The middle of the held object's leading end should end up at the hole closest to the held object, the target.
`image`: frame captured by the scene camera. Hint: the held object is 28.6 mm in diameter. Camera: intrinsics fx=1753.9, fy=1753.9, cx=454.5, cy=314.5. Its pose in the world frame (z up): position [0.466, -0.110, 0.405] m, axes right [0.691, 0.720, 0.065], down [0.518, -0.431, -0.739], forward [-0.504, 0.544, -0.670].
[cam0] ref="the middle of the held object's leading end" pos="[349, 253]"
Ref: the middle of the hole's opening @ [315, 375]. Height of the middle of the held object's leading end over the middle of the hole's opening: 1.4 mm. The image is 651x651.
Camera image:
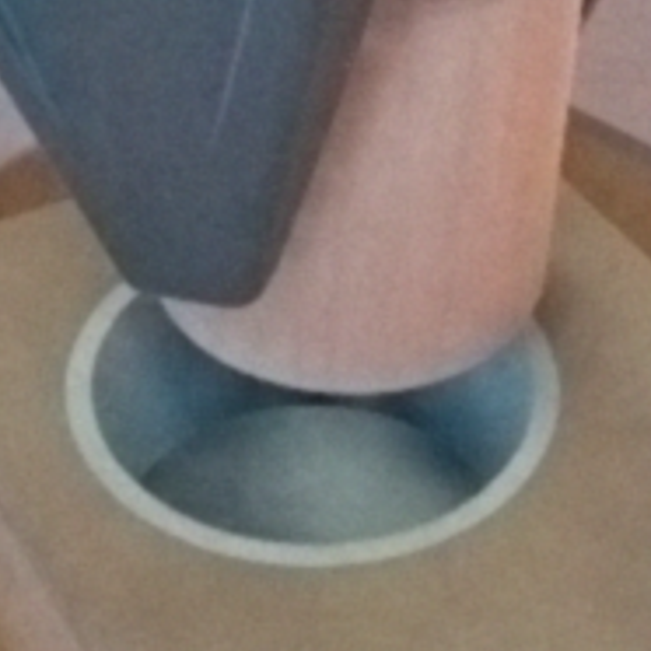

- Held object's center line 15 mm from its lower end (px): [355, 85]
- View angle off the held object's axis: 49°
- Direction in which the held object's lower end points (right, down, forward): [-0.07, 0.73, 0.68]
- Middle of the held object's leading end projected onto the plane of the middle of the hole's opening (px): [348, 268]
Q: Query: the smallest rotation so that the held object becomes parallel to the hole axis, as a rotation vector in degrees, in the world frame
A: [-1, -1, 0]
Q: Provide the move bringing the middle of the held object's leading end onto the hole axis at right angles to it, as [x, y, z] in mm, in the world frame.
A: [7.0, -9.2, 0.0]
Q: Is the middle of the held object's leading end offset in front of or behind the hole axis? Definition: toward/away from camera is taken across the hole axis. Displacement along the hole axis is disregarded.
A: Behind
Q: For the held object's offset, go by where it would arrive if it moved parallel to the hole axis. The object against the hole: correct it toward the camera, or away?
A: toward the camera
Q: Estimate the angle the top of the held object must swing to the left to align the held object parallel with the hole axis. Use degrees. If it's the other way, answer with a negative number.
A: 0
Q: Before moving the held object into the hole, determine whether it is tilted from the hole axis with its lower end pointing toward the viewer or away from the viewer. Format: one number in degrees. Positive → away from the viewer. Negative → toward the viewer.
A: 1
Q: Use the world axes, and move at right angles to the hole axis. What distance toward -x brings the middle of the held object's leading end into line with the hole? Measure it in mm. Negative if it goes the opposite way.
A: -7
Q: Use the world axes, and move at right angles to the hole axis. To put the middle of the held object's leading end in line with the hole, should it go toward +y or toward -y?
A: -y
